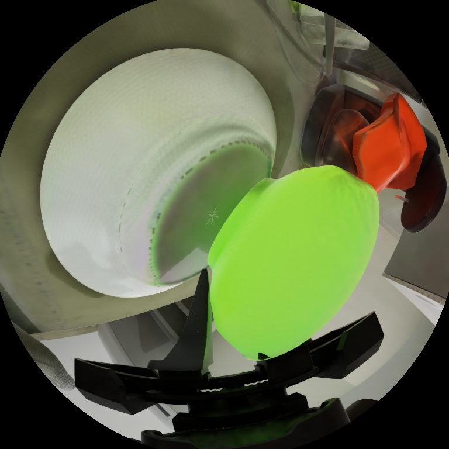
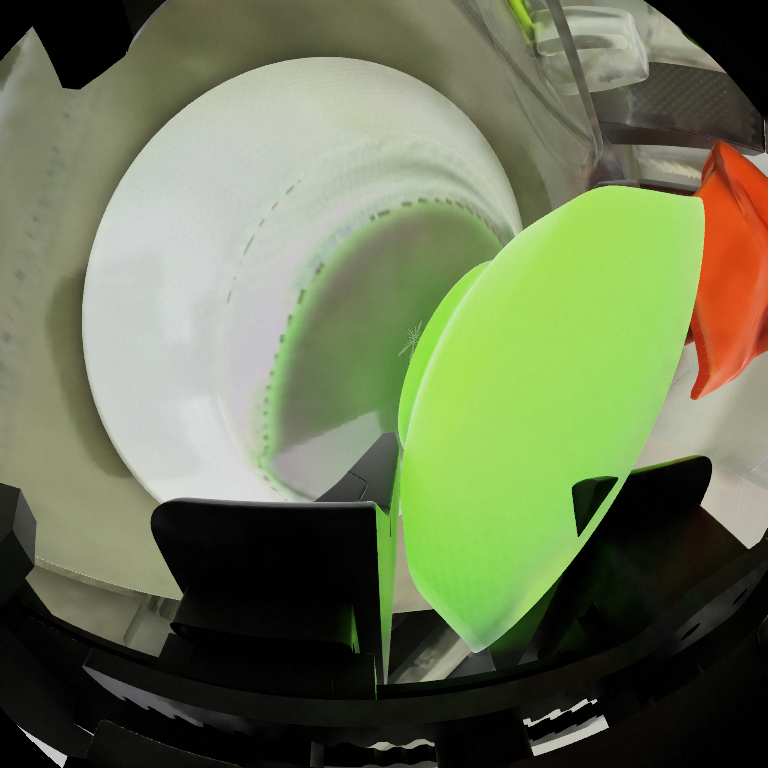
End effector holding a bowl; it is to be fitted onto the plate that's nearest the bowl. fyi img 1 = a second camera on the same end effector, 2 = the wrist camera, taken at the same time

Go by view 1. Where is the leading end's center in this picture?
(241, 222)
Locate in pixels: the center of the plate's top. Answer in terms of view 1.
(215, 217)
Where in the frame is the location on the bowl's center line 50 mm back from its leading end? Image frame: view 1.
(291, 258)
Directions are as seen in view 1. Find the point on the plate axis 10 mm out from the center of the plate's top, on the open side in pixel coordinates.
(224, 224)
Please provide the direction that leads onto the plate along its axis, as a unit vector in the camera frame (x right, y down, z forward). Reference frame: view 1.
[-0.70, -0.56, 0.45]
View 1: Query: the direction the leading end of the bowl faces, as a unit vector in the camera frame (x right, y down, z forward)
[-0.78, -0.57, 0.27]
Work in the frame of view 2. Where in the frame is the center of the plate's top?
(419, 341)
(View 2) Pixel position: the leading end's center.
(471, 366)
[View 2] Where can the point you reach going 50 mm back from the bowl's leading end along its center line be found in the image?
(586, 424)
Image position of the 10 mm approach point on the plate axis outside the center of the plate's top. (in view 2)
(439, 347)
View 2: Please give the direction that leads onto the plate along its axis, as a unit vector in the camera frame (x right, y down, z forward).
[-0.61, -0.33, 0.72]
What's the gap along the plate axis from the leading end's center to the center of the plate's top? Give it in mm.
12 mm
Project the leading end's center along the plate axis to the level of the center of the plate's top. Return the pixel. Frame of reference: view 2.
(448, 357)
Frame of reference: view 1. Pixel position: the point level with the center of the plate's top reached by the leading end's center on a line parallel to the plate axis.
(230, 214)
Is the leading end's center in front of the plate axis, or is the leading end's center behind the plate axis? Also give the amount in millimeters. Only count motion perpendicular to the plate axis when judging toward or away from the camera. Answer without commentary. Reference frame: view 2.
Behind, 20 mm
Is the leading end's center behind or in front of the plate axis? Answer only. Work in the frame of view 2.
Behind
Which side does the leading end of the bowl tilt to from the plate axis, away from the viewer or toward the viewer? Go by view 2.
Toward
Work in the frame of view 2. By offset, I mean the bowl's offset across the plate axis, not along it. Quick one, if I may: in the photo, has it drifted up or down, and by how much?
Down, 2 mm
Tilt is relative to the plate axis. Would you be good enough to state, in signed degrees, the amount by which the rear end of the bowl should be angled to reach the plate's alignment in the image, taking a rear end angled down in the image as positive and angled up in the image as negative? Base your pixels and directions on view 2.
-5°
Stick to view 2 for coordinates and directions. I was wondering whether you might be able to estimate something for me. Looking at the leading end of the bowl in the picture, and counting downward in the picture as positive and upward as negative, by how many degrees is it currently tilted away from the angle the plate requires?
-5°
